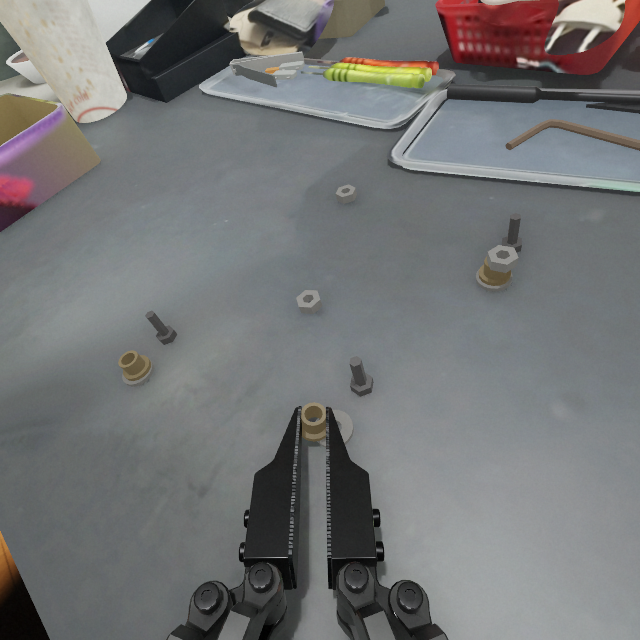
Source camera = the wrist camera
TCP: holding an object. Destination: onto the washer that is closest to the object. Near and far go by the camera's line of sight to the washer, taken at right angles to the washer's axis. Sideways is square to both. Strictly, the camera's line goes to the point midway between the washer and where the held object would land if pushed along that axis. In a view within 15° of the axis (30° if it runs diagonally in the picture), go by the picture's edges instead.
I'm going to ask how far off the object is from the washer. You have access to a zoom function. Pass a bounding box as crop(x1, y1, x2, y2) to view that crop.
crop(250, 350, 390, 490)
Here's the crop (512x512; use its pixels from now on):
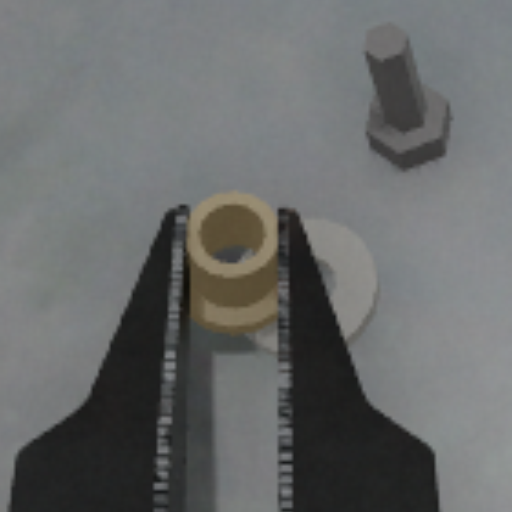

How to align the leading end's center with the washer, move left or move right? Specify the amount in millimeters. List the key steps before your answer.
Leading end at [235, 274], washer at [303, 284]
Gap along the axis ≈ 2.0 mm
Pushed straight on, it lands at [239, 282]
Its miss has a component of 56.5 px left
Scale that way ≈ 9.26 px/mm
Offset = 56.5 / 9.26 = 6.1 mm
So: 6.1 mm right

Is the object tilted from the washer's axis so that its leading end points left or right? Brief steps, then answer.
Leading end at [235, 274]
10 mm back along its center line: [231, 228]
If it were straight, that would be at [213, 231]
The difference has a component of 18.0 px right
At about 9.72 px/mm, that's 18.0 / 9.72 = 1.9 mm
Its back end leans asin(1.9 / 10) = 11° that way, so its leading end points left
So: Left

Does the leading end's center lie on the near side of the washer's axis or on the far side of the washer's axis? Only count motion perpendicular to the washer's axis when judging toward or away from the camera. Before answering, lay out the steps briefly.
Leading end at [235, 274], washer at [303, 284]
Gap along the axis ≈ 2.0 mm
Pushed straight on, it lands at [239, 282]
Its miss has a component of 31.2 px to the far side
Scale that way ≈ 8.29 px/mm
Offset = 31.2 / 8.29 = 3.8 mm
So: Far side

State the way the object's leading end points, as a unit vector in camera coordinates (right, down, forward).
[0.03, 0.66, 0.75]

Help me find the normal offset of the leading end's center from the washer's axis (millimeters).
7.2

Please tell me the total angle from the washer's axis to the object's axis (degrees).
11
